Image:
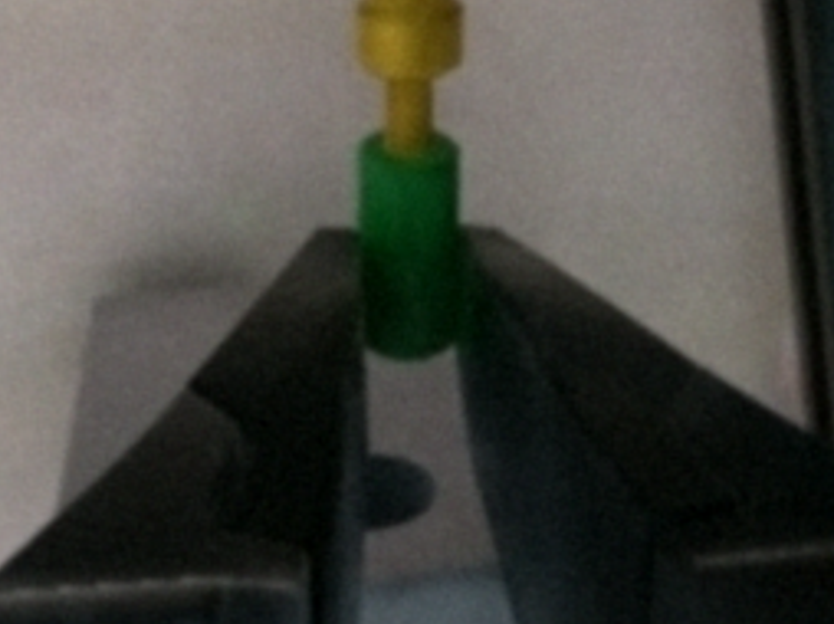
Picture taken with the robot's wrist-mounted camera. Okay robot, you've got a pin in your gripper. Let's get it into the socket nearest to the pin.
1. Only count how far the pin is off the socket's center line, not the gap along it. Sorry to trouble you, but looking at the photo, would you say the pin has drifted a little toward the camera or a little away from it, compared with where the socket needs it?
toward
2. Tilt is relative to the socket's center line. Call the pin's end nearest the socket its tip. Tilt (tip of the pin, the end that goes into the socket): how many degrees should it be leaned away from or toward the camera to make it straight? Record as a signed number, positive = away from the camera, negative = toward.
-12.0°
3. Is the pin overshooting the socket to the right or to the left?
right
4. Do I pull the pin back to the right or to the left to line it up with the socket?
left
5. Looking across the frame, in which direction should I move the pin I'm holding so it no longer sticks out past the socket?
To the left.
